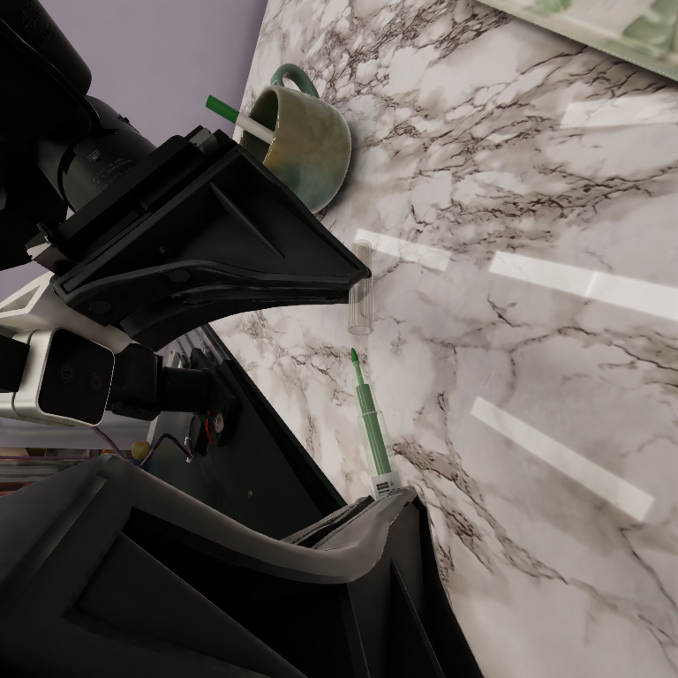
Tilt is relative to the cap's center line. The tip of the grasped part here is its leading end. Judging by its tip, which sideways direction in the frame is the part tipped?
Left

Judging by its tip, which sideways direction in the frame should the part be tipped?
Right

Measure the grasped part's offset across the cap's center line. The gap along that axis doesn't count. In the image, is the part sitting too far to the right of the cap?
No
